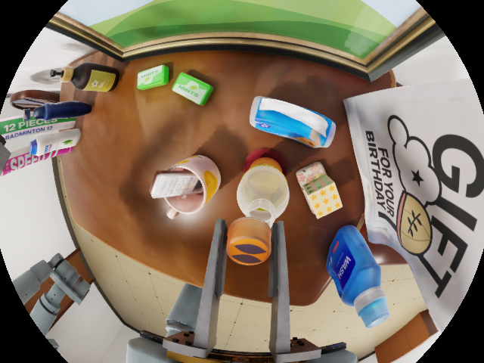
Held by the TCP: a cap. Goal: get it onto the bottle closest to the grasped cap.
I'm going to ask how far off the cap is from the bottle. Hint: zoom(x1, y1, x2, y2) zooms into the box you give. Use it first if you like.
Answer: zoom(210, 160, 310, 260)
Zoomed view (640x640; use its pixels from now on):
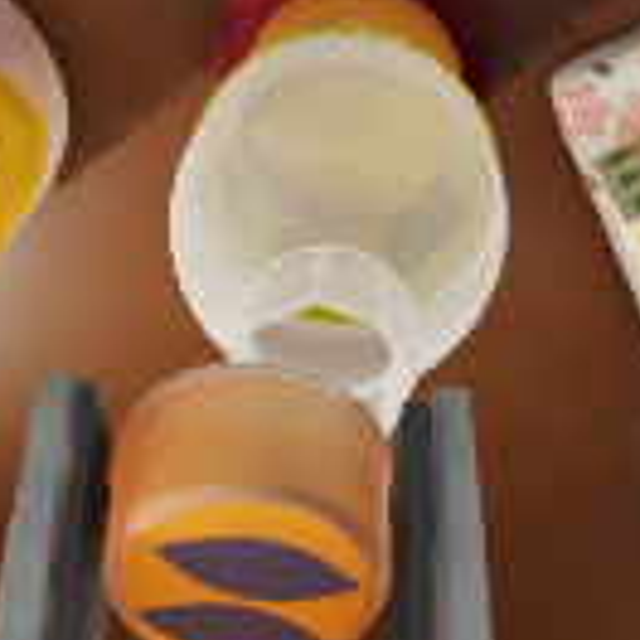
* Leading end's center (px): [252, 470]
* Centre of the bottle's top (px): [319, 381]
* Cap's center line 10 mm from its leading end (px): [248, 527]
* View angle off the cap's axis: 41°
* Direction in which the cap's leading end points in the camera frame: [0.07, -0.41, 0.91]
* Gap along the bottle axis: 32.0 mm
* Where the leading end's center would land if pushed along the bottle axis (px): [277, 345]
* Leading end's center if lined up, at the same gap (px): [303, 511]
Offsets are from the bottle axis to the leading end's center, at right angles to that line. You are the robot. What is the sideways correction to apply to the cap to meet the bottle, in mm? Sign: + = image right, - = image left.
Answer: +7.0 mm
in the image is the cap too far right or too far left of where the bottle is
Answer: too far left
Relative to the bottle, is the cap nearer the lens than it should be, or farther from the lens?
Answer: Nearer
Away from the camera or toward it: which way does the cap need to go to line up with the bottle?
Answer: away
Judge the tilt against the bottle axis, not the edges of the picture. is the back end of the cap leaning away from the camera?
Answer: yes
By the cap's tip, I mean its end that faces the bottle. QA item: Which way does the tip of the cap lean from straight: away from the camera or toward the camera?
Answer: The tip leans 6° toward the camera.
